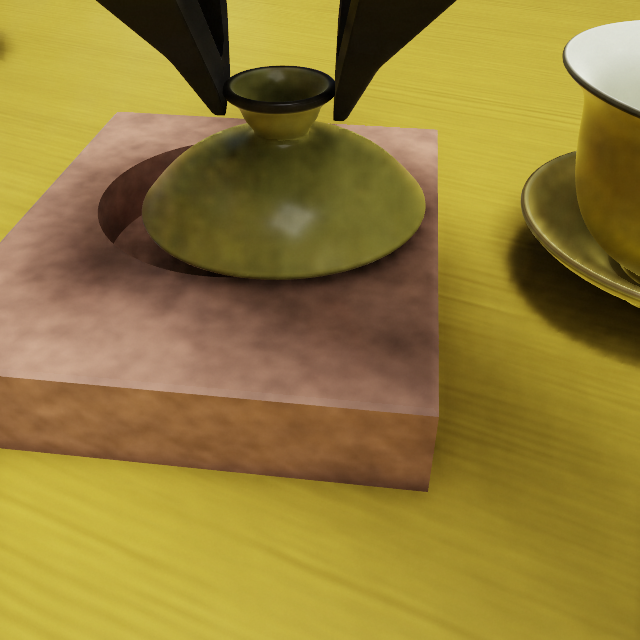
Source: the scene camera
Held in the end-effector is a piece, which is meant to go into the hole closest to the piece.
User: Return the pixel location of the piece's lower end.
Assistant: [284, 203]
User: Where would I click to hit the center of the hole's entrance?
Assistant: [244, 197]
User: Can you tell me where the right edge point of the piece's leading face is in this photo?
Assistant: [422, 196]
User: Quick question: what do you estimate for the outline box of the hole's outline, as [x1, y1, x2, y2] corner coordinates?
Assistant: [98, 139, 386, 276]
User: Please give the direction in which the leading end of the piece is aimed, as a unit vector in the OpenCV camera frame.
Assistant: [0.01, 0.80, 0.60]
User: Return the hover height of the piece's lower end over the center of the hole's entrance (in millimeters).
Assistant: 1.1
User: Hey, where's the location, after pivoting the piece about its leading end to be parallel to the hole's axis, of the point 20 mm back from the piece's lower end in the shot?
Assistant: [282, 133]
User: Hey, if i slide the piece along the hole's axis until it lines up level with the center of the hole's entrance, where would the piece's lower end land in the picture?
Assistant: [284, 206]
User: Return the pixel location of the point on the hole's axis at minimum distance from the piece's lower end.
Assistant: [243, 193]
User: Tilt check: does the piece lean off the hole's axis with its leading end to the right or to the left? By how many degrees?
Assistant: 1 deg right
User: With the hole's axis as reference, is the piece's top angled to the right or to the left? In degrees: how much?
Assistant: 1 deg left
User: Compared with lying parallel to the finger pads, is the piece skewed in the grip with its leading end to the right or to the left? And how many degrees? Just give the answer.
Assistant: 3 deg right
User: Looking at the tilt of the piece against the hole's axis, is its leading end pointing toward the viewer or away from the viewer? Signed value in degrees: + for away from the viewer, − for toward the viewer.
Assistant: 0
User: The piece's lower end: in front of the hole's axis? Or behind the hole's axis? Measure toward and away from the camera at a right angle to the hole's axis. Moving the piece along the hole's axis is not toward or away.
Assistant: In front
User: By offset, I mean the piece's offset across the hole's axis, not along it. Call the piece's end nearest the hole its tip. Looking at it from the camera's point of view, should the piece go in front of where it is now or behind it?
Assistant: behind
